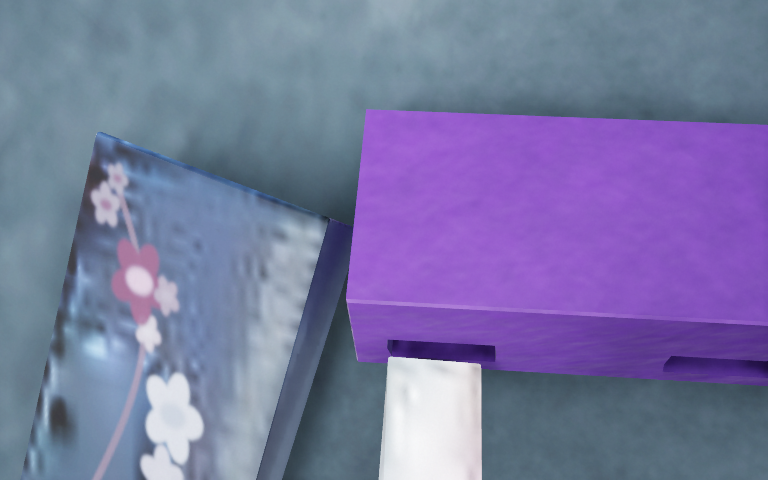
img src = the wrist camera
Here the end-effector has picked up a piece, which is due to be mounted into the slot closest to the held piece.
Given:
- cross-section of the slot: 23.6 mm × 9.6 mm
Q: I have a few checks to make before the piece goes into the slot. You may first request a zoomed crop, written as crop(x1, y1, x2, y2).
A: crop(320, 270, 530, 480)
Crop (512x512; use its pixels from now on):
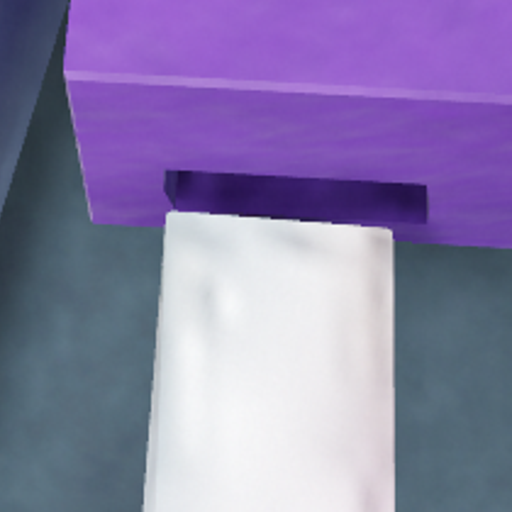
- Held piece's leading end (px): [278, 232]
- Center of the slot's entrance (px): [297, 197]
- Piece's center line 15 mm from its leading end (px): [271, 401]
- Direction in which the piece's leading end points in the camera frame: [0.07, -0.87, 0.48]
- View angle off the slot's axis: 69°
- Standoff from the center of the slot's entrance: 3.5 mm
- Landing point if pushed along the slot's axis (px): [280, 195]
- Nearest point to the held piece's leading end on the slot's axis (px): [295, 234]
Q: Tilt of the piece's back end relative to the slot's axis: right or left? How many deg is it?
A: 1° right
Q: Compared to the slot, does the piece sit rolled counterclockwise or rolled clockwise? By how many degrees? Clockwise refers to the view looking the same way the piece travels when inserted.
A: 7° clockwise
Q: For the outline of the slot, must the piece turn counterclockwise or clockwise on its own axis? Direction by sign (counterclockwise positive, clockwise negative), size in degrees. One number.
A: 7
